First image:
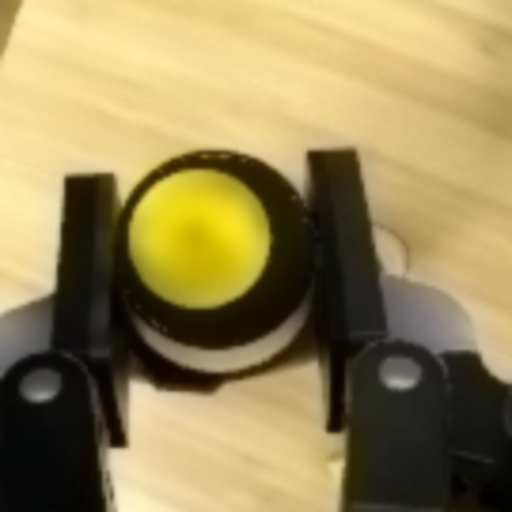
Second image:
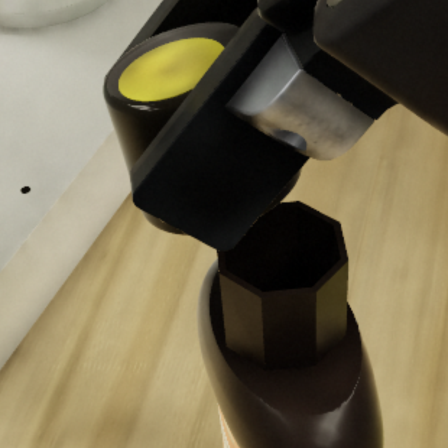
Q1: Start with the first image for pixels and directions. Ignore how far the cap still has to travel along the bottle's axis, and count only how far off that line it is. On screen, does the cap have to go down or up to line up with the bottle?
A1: Down
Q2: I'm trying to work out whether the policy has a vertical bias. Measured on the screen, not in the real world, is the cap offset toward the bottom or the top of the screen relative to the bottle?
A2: Top
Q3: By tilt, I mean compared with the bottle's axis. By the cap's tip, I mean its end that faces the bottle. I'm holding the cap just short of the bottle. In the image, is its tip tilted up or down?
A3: Down
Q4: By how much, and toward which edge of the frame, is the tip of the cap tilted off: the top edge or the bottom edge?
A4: 12° toward the bottom edge
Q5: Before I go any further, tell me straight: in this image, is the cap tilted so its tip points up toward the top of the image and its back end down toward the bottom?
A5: No
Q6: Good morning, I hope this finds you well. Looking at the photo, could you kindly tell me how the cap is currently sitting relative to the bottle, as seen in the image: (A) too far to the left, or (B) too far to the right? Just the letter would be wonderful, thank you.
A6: B
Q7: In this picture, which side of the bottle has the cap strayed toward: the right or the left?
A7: It has strayed toward the right.
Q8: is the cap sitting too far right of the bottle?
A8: yes
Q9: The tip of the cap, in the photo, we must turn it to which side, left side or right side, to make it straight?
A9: right
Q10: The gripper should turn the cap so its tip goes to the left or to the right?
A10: So the tip goes to the right.
